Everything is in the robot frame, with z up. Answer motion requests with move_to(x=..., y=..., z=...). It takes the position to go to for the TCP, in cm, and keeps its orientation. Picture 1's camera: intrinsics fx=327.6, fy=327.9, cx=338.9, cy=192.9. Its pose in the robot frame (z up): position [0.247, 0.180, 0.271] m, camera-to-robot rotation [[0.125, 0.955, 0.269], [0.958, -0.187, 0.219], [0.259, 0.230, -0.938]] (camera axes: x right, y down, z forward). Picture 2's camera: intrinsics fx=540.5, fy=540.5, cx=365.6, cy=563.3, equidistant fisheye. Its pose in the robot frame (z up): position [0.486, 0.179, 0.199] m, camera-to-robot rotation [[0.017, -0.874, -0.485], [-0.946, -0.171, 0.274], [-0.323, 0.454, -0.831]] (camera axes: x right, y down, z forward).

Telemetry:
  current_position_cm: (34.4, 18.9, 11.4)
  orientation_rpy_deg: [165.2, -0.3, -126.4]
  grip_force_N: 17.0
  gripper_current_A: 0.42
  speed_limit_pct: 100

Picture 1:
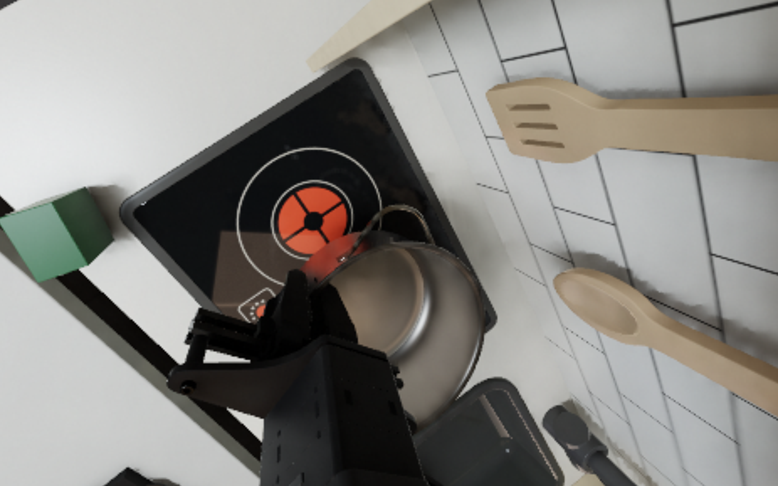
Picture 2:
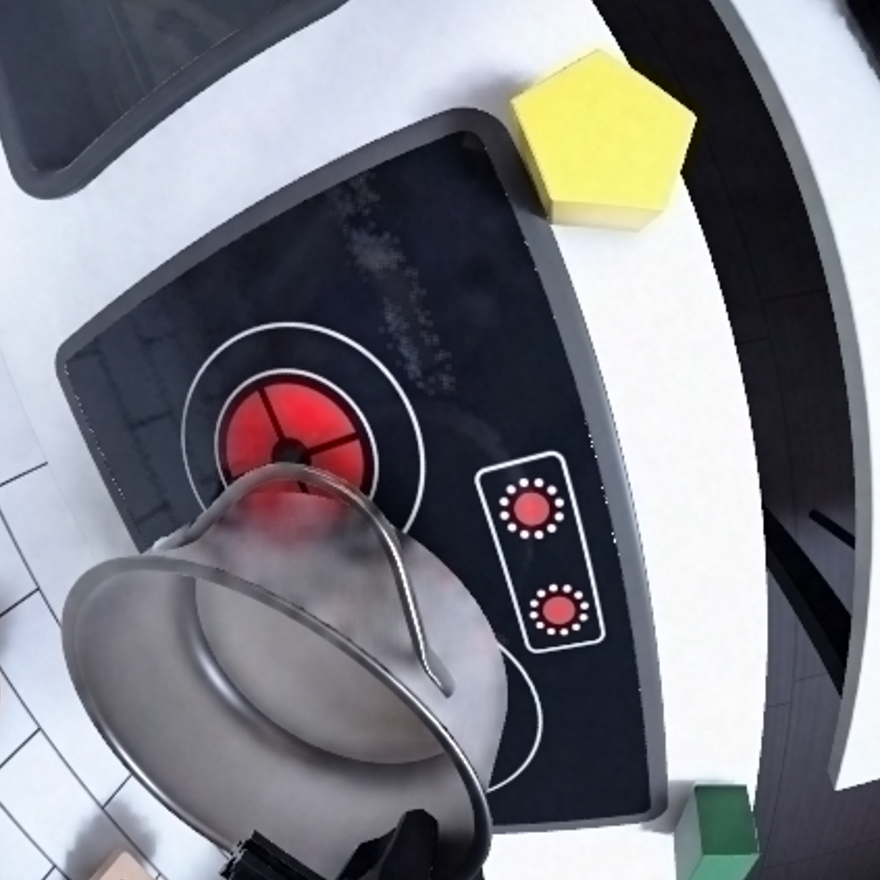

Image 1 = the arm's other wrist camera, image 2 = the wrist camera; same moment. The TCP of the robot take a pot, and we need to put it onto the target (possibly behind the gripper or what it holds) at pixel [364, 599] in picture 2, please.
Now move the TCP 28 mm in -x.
move_to(x=31.6, y=18.9, z=11.4)

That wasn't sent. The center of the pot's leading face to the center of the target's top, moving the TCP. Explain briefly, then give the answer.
Now at (34.4, 18.9, 11.4)
Move by (-0.3, 0.1, -3.4)
x: 34.4 - 0.3 = 34.1
y: 18.9 + 0.1 = 19.0
z: 11.4 - 3.4 = 8.0
=> move_to(x=34.1, y=19.0, z=8.0)
